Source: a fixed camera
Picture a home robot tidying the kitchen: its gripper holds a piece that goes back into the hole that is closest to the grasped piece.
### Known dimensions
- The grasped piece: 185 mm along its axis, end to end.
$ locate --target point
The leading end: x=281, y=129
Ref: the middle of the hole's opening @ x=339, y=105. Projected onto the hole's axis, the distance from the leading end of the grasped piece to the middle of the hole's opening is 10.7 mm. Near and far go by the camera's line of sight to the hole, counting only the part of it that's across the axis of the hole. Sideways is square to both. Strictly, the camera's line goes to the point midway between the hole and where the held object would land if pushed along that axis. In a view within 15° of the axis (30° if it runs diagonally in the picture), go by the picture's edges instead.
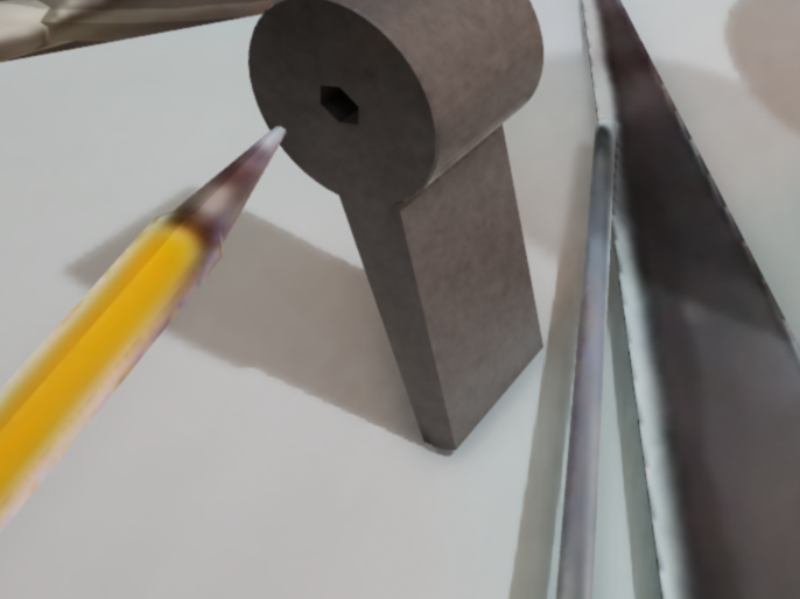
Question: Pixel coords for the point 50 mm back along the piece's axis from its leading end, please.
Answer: x=64, y=383

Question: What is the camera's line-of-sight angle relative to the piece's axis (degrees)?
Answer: 54 deg

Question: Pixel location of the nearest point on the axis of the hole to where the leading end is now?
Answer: x=294, y=135

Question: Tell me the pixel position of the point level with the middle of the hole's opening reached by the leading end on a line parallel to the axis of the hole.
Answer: x=326, y=99

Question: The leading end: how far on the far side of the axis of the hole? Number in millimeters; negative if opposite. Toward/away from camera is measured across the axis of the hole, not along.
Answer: 2

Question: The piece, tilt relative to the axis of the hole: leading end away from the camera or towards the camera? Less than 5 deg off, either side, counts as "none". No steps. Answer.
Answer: none

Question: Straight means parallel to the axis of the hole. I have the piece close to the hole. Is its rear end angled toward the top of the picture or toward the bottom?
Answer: Bottom

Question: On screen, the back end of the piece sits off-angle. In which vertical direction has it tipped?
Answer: Down
